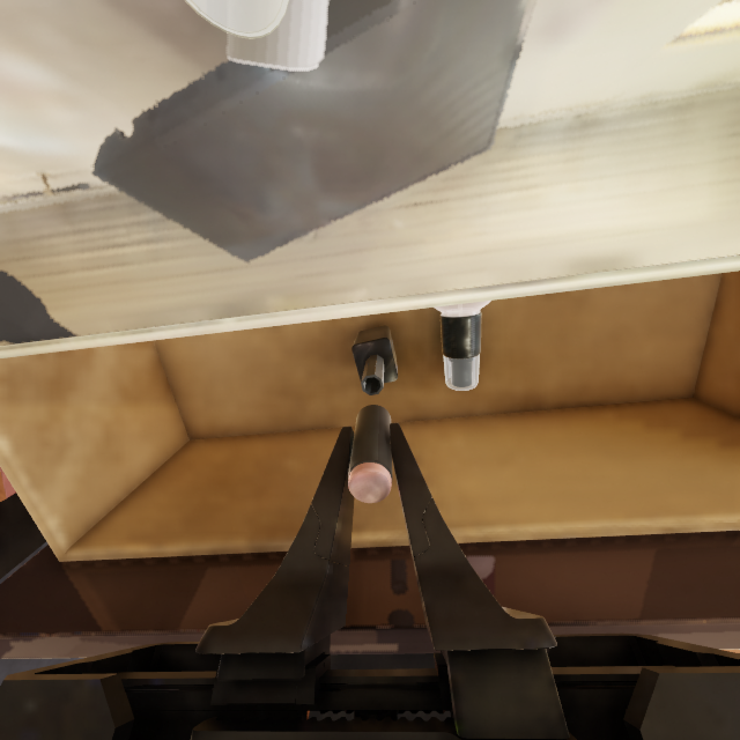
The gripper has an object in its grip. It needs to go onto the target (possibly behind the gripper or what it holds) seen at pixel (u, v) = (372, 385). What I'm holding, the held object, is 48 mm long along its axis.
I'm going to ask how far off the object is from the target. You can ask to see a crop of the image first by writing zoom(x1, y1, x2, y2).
zoom(310, 360, 450, 500)
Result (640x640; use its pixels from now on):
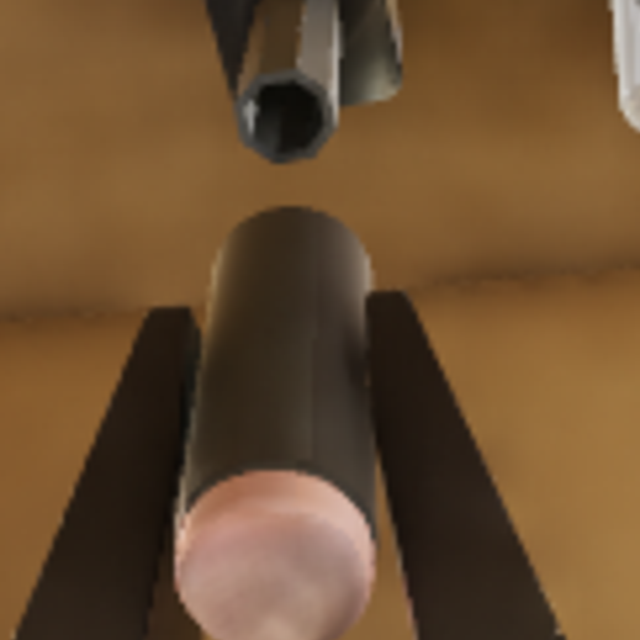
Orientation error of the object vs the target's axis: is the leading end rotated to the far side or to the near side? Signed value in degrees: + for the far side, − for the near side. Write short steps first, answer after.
Leading end at (292, 277)
30 mm back along its center line: (281, 448)
If it were straight, that would be at (277, 443)
The difference has a component of 4.3 px to the far side
At about 9.61 px/mm, that's 4.3 / 9.61 = 0.4 mm
Its rear end leans asin(0.4 / 30) = 1° that way, so its leading end points to the near side
Answer: -1
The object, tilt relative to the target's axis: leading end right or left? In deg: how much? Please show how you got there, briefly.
Leading end at (292, 277)
30 mm back along its center line: (281, 448)
If it were straight, that would be at (277, 443)
The difference has a component of 4.9 px right
At about 11.36 px/mm, that's 4.9 / 11.36 = 0.4 mm
Its rear end leans asin(0.4 / 30) = 1° that way, so its leading end points left
Answer: left, 1°
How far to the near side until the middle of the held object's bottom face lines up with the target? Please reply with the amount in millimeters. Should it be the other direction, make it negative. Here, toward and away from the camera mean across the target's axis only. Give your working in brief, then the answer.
Leading end at (292, 277), target at (284, 117)
Gap along the axis ≈ 25.1 mm
Pushed straight on, it lands at (301, 179)
Its miss has a component of 59.8 px to the far side
Scale that way ≈ 7.39 px/mm
Offset = 59.8 / 7.39 = 8.1 mm
Answer: 8.1
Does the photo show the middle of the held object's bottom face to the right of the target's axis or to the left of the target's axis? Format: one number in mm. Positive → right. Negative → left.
2.8
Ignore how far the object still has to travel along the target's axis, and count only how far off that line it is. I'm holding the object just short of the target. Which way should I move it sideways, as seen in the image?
Left.
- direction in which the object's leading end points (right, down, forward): [0.04, -0.35, 0.94]
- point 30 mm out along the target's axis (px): (270, 227)
